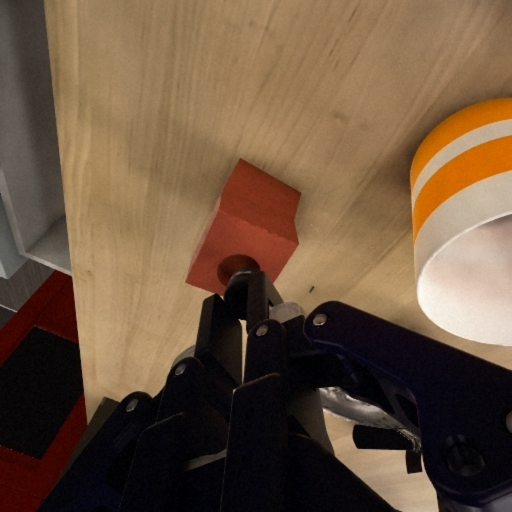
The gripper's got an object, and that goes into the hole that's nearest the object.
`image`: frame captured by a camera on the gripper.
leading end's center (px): (249, 286)
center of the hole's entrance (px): (238, 272)
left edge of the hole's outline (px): (216, 272)
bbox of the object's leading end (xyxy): [229, 267, 269, 305]
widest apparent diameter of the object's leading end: 41 px
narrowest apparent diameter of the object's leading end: 38 px
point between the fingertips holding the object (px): (244, 299)
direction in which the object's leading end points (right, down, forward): [0.09, -0.32, 0.94]
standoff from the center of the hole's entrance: 13.8 mm
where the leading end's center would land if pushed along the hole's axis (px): (249, 270)
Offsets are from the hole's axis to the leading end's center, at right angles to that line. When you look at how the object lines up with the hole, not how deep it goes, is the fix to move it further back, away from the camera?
Yes
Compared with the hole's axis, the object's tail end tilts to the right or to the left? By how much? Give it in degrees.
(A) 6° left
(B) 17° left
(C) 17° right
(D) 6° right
A
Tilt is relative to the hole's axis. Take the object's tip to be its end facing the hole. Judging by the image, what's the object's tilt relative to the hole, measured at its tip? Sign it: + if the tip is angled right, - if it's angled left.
6°
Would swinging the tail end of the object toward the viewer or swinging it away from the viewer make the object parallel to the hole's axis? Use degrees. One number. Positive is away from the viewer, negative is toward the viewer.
14
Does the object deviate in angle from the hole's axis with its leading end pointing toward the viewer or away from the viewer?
away
